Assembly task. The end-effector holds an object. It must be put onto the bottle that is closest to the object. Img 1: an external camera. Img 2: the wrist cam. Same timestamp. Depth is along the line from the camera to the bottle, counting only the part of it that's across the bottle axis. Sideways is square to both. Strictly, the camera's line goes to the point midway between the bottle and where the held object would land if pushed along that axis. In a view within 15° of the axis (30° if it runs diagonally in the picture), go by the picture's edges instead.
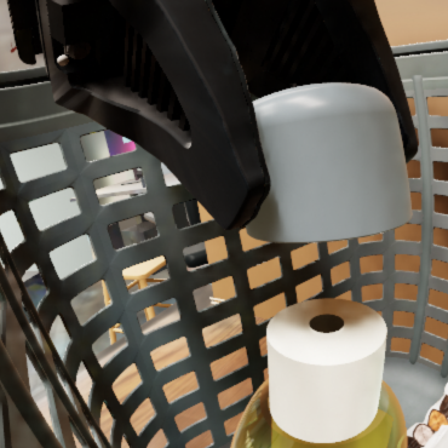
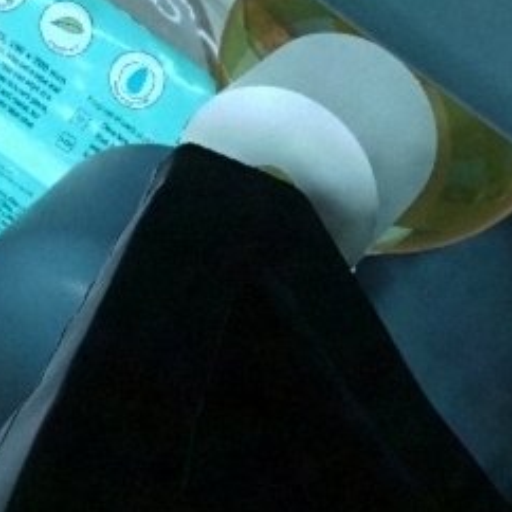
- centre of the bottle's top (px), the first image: (327, 323)
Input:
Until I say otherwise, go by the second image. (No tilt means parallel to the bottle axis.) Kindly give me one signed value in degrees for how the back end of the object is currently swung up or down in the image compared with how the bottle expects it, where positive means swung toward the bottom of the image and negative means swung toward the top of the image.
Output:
+4°
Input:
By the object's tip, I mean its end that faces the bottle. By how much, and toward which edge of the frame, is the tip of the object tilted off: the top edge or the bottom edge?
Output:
4° toward the top edge
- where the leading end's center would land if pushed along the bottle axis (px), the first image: (332, 320)
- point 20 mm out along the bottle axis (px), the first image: (324, 235)
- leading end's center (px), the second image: (174, 284)
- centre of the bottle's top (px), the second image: (268, 195)
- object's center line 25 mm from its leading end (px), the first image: (305, 94)
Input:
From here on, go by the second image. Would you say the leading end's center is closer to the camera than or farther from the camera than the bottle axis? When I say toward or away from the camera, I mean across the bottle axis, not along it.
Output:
farther
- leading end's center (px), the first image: (329, 219)
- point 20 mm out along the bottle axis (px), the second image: (194, 263)
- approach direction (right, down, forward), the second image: [0.48, -0.41, 0.78]
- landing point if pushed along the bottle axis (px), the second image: (261, 203)
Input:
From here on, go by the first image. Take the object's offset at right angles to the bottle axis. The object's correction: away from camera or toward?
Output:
Toward the camera.
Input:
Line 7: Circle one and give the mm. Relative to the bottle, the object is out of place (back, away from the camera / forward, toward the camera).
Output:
Back, away from the camera, 1.2 mm
